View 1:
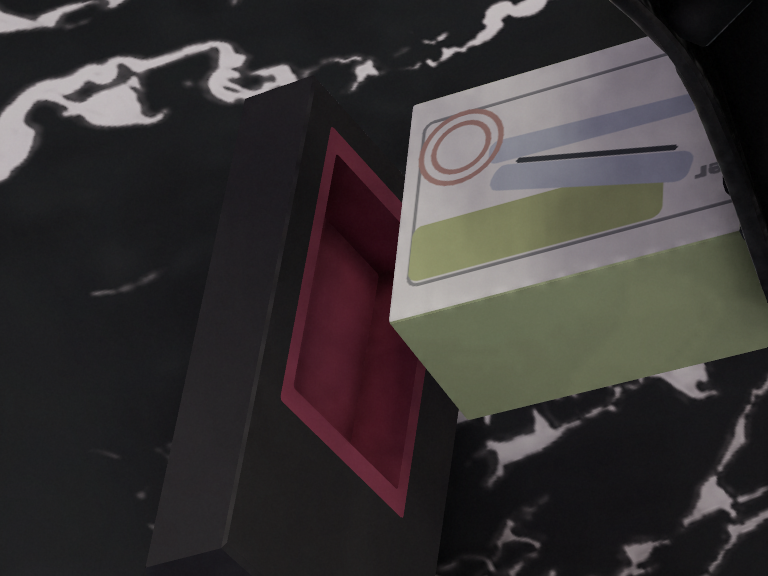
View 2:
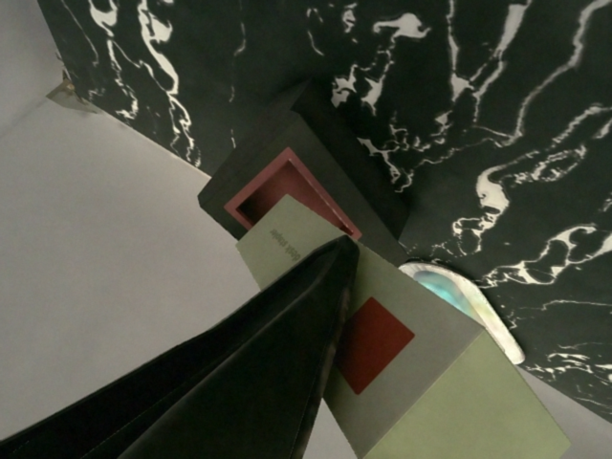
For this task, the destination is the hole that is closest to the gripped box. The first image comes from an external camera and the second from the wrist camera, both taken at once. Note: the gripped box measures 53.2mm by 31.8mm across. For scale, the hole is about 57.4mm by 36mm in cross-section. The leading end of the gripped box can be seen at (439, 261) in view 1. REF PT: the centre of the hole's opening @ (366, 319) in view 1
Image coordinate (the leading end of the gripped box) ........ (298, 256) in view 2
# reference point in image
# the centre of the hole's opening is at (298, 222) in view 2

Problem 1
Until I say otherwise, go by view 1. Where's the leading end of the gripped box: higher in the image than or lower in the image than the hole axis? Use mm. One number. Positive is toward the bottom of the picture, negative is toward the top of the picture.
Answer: -6.7
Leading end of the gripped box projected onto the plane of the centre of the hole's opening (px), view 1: (337, 292)
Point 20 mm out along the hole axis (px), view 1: (453, 294)

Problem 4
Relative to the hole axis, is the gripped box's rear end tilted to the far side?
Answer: Yes

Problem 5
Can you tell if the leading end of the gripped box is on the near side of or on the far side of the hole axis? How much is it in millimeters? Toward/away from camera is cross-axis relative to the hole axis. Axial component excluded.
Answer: 7.7 mm to the near side

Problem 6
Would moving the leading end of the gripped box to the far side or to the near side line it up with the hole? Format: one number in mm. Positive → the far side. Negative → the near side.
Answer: 7.7

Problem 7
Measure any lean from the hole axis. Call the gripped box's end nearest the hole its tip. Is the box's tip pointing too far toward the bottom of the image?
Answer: No
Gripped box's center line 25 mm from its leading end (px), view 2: (320, 278)
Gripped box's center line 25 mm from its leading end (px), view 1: (559, 229)
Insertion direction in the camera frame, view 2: [-0.33, -0.38, 0.86]
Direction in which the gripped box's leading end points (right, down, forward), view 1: [-0.88, 0.24, 0.41]
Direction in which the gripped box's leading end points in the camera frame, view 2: [-0.36, -0.30, 0.89]
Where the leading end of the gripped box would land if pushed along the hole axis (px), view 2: (284, 236)
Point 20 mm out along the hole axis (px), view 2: (311, 237)
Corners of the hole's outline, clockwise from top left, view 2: (234, 209), (290, 158), (354, 233), (306, 277)

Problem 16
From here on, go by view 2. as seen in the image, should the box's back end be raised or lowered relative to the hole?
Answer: it should be lowered.
